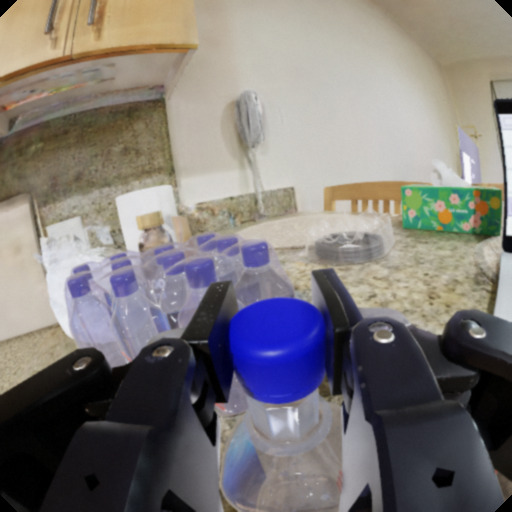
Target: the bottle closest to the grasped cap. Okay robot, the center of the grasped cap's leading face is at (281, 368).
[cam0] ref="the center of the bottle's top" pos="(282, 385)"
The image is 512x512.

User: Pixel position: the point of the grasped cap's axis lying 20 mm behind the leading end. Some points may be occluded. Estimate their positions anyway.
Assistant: (273, 320)

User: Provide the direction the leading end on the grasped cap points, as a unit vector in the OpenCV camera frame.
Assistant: [0.17, 0.93, 0.33]

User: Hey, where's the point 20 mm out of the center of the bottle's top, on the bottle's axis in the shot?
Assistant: (274, 336)

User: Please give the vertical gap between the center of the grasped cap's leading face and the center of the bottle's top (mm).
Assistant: 3 mm

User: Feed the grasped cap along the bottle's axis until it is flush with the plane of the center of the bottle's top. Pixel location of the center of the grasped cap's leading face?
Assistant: (282, 374)

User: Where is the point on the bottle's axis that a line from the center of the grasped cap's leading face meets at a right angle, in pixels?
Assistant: (281, 379)

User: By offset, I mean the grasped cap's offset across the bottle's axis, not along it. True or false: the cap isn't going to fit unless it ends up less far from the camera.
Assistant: True

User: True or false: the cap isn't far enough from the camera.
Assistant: False

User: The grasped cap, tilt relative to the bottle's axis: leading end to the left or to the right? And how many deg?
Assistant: Right, 1.0°

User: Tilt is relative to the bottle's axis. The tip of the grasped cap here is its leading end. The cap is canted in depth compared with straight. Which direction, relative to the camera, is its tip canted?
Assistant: Away from the camera

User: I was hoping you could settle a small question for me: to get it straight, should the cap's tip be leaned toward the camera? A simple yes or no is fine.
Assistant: Yes

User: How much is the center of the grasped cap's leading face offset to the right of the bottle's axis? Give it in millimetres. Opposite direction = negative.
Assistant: 1
